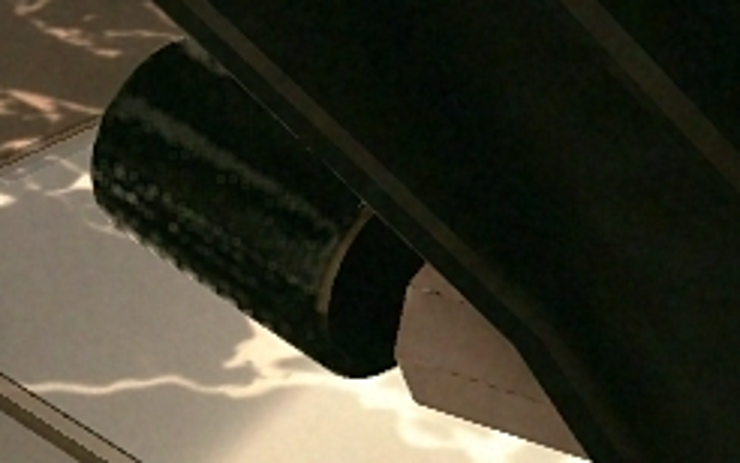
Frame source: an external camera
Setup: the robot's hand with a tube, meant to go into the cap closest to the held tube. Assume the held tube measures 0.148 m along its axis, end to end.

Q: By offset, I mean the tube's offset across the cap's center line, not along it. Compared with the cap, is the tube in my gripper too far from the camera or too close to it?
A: It's too far from the camera.

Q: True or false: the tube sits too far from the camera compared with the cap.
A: True
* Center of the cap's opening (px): (400, 273)
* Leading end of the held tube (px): (453, 320)
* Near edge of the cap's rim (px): (350, 242)
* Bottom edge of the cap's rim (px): (347, 360)
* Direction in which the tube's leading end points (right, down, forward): [-0.73, -0.25, 0.64]
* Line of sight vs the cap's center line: 55.8°
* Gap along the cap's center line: 0.50 cm
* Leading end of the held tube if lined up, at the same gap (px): (450, 303)
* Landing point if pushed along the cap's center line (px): (403, 289)
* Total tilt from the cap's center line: 12.0°
